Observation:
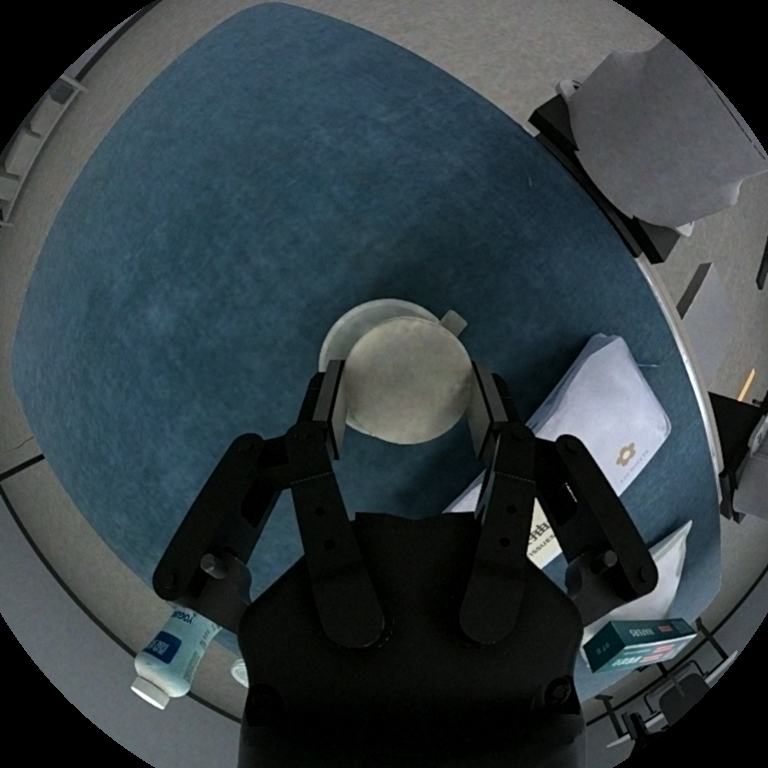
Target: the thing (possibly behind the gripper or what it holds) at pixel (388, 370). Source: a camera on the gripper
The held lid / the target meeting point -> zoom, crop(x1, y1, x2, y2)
crop(250, 220, 550, 520)
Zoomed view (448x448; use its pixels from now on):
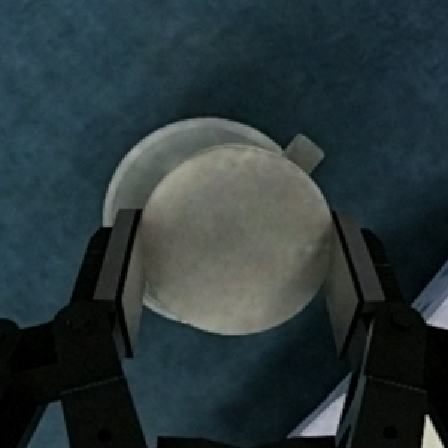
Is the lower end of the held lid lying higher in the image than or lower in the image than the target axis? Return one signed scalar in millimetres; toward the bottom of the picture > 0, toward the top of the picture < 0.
-1
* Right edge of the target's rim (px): (304,226)
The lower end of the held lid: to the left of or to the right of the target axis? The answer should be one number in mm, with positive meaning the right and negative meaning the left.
9
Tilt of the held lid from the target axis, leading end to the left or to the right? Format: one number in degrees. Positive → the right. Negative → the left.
-0.7
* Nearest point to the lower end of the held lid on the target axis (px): (204,231)
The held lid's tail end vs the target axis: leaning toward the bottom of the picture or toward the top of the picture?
Down
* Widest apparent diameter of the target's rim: 194 px
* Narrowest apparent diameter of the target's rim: 189 px
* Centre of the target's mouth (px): (206,225)
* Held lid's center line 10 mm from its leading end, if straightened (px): (235,234)
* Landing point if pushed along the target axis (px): (232,222)
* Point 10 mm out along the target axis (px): (205,229)
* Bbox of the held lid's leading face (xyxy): [149, 143, 317, 306]
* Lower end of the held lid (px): (233,229)
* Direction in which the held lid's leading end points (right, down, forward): [0.03, -0.29, 0.96]
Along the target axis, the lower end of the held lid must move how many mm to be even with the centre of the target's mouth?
Unclear from nearly end-on: probably 10 to 27 mm. A side view would help.
